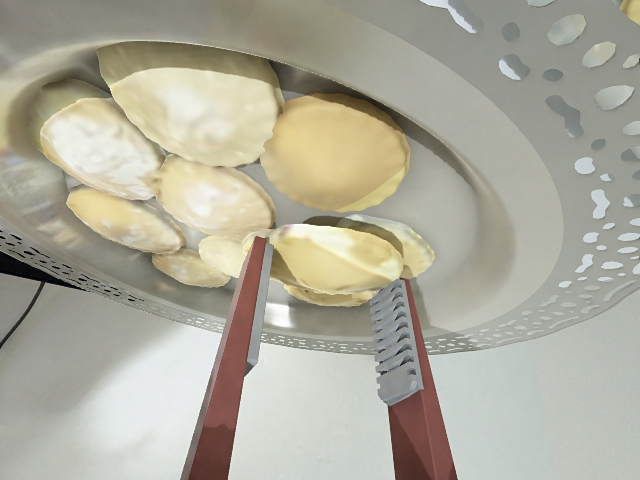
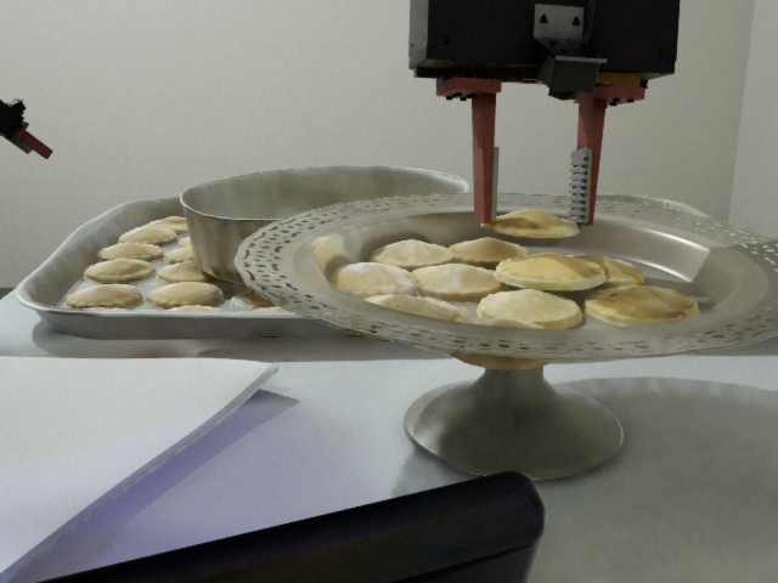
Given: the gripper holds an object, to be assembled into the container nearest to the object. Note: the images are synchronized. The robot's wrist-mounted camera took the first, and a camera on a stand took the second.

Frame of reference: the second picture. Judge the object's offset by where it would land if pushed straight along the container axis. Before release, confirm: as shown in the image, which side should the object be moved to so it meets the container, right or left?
Left
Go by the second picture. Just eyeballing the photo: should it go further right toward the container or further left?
It should go further left.
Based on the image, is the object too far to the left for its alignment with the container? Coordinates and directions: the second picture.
No
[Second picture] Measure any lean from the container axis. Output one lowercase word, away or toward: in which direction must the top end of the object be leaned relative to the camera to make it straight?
toward
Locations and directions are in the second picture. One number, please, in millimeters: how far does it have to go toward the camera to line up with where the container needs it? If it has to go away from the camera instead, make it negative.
+46 mm
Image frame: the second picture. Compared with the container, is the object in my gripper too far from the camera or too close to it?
It's too far from the camera.
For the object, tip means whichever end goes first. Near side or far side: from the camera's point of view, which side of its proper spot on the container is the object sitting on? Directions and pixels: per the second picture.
Far side
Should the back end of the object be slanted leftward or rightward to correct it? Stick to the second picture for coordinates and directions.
It should be slanted leftward.
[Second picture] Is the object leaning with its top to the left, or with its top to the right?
Top to the right
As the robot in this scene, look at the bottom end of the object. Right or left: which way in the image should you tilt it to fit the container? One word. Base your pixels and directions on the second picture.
right
